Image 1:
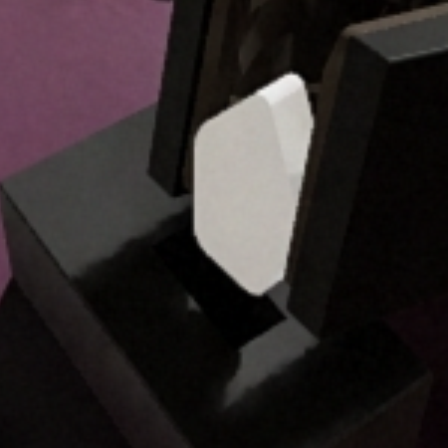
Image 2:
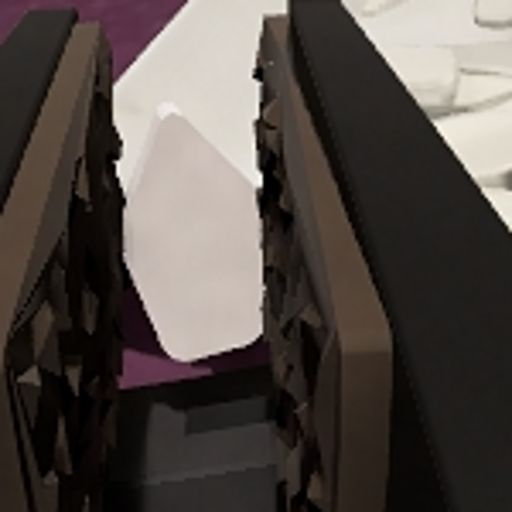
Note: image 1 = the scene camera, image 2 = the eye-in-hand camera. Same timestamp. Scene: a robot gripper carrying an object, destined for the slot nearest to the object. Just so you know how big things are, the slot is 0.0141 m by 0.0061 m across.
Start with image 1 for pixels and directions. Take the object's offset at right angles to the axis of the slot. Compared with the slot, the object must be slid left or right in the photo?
Left

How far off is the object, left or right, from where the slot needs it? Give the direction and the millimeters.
2.2 mm right

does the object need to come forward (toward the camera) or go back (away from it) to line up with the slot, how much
back, 2.4 mm

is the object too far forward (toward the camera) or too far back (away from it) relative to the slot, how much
too far forward, 2.4 mm

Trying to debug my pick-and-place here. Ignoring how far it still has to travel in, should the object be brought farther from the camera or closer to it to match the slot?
Farther

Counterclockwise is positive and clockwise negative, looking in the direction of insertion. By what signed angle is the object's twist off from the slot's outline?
+9°

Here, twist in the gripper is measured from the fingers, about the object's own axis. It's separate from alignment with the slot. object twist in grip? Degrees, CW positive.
-9°

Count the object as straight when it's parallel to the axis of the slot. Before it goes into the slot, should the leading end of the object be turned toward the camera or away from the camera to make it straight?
away

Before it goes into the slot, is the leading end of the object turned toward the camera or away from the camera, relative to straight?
toward

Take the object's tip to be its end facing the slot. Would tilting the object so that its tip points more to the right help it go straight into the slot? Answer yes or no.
yes

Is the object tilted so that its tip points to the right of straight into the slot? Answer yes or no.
no

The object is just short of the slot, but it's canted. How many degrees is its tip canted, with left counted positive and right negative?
+6°
